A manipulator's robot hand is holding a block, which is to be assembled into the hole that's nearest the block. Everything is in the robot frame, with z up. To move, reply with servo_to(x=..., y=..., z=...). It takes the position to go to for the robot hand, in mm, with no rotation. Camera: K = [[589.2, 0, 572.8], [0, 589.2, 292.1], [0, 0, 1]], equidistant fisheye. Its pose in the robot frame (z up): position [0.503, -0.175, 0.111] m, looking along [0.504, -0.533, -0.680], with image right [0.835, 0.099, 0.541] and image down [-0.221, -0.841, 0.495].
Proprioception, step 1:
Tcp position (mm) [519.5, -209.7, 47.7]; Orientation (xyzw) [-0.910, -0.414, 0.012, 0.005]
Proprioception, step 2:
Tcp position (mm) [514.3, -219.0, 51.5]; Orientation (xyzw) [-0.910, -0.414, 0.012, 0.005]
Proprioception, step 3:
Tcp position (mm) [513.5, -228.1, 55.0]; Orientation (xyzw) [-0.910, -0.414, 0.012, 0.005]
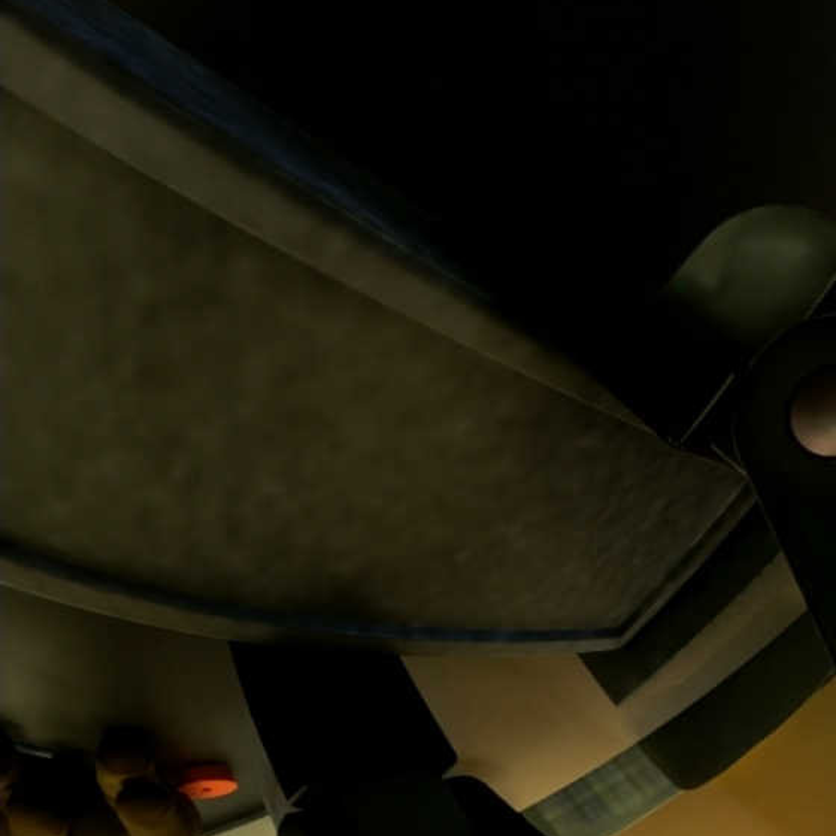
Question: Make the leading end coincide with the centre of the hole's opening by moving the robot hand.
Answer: servo_to(x=515.6, y=-229.9, z=54.8)

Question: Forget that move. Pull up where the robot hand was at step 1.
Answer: [519.5, -209.7, 47.7]
